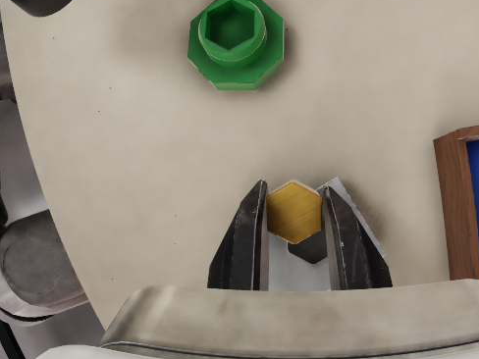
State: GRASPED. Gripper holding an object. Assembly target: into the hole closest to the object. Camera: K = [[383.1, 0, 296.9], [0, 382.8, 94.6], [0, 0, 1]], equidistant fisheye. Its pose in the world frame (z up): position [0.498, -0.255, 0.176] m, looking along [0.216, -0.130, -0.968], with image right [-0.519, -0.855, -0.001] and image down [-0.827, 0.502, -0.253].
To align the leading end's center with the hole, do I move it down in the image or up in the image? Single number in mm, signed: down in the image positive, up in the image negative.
14

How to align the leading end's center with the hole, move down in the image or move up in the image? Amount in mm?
Down, 14 mm

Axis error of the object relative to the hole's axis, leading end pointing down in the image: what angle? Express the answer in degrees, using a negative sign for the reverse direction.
-5

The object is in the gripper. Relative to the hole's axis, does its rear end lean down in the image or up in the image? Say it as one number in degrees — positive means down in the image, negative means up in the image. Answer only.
5

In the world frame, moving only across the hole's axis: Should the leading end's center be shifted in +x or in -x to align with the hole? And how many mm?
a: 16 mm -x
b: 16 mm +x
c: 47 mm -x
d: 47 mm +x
a

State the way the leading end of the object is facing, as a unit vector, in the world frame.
[0.07, -0.04, -1.00]

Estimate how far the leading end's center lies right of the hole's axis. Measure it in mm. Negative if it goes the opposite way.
-8

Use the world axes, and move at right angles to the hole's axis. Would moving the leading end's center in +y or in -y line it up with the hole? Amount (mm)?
0 mm

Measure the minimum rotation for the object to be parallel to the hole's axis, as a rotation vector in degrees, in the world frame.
[2, 4, 0]

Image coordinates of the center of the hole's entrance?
(313, 240)

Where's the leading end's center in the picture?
(293, 206)

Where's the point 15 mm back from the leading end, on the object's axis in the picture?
(293, 211)

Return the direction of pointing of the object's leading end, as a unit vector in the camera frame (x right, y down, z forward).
[0.00, 0.17, 0.99]

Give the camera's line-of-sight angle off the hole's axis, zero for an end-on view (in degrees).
7°

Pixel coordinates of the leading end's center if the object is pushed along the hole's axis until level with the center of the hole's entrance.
(294, 206)

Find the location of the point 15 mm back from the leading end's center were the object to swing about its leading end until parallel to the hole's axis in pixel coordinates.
(293, 208)
